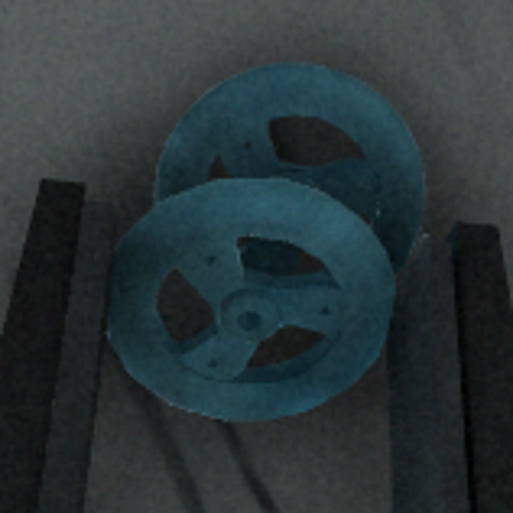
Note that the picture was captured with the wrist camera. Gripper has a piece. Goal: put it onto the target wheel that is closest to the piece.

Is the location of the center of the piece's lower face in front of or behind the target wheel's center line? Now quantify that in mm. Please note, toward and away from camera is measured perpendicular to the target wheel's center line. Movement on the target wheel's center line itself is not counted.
7.2 mm behind

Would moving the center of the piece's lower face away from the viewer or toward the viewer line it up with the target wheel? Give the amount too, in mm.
7.2 mm toward

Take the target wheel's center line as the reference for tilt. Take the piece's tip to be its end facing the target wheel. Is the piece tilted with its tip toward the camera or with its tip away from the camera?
It's tilted 17° with its tip toward the camera.

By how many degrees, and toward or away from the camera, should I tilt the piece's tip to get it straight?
17 degrees, away from the camera.

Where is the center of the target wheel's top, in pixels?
[292, 204]

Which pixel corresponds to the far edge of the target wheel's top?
[305, 330]

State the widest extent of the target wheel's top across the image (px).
269

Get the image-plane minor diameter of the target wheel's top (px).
257

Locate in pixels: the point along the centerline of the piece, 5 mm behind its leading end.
[249, 321]

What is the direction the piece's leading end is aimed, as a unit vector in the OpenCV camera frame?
[-0.03, -0.53, 0.85]

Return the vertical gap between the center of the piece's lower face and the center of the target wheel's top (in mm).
6.6

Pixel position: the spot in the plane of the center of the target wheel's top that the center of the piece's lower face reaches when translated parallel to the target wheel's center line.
[247, 271]

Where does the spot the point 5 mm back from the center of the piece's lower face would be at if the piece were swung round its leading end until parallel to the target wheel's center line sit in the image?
[248, 308]
